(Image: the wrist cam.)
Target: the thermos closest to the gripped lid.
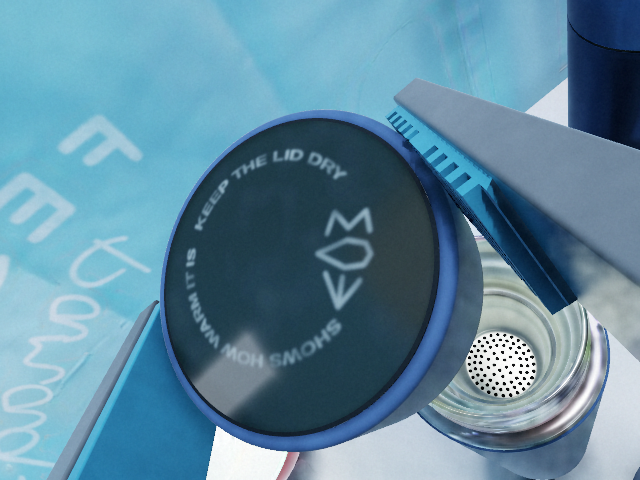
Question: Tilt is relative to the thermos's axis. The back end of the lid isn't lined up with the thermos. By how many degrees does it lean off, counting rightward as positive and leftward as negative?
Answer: -3°
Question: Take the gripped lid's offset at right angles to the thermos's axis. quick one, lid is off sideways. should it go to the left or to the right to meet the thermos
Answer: to the right
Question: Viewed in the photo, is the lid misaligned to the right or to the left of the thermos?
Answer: Left
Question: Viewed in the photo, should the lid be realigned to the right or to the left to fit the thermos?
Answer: Right
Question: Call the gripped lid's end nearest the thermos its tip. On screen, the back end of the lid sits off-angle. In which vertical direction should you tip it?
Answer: Up
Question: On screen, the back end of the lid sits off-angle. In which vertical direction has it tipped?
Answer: Down
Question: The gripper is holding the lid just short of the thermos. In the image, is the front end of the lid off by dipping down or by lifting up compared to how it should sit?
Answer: up
